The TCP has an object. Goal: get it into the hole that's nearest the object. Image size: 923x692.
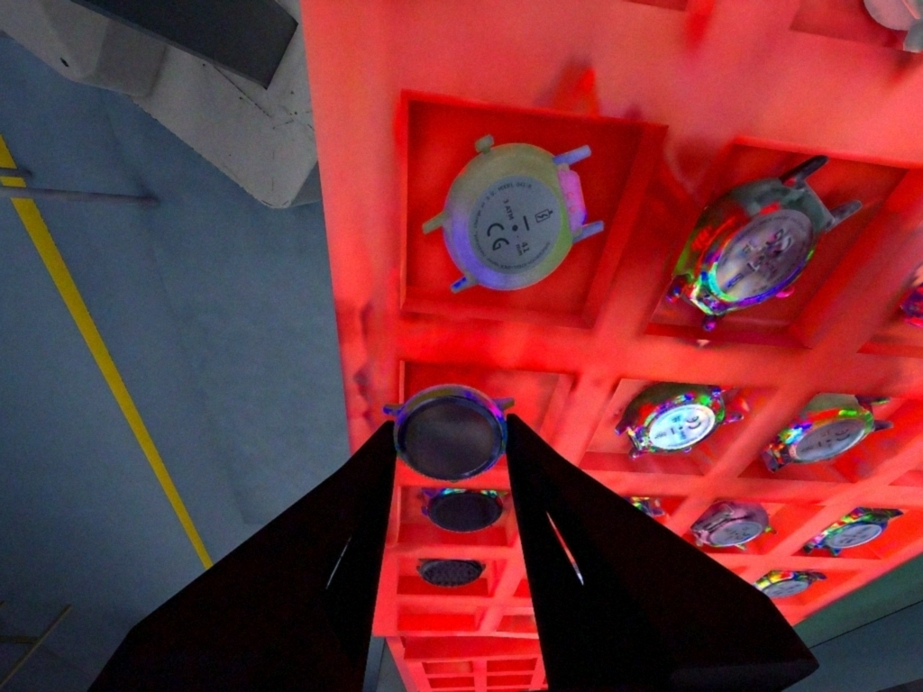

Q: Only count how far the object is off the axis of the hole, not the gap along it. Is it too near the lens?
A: Yes

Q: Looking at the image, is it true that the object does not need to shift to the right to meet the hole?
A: No

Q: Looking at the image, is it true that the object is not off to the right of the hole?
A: Yes

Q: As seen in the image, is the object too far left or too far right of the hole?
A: Too far left

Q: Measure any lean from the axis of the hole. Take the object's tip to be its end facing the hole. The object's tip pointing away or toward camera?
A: away
